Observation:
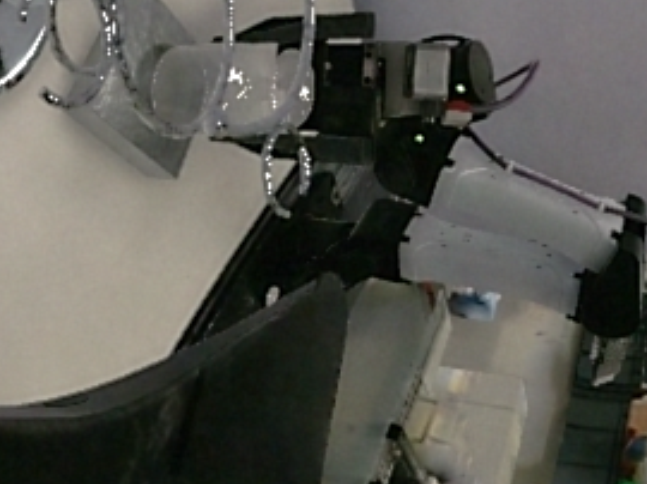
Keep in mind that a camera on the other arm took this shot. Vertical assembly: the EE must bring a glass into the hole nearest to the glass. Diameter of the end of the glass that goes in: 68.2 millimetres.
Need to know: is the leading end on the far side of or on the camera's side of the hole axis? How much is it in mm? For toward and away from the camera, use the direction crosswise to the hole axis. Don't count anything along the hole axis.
Can't tell exactly from this view: somewhere between 1.0 mm to the camera's side and 12.0 mm to the far side. I'd look again from closer, or from another side.
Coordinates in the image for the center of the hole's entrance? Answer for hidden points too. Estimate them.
[163, 88]
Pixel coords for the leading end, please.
[180, 88]
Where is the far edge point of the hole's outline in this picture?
[191, 87]
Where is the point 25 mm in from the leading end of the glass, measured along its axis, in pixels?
[203, 88]
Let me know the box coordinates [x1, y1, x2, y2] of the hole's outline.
[132, 42, 191, 133]
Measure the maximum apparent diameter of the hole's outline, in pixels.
91
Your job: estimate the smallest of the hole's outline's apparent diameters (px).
59
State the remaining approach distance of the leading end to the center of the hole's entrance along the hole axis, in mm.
Hard to tell from this far: about 0 to 30 mm. A closer look would help.
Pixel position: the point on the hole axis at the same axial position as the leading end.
[177, 87]
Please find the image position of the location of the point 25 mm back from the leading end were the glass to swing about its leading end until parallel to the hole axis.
[203, 88]
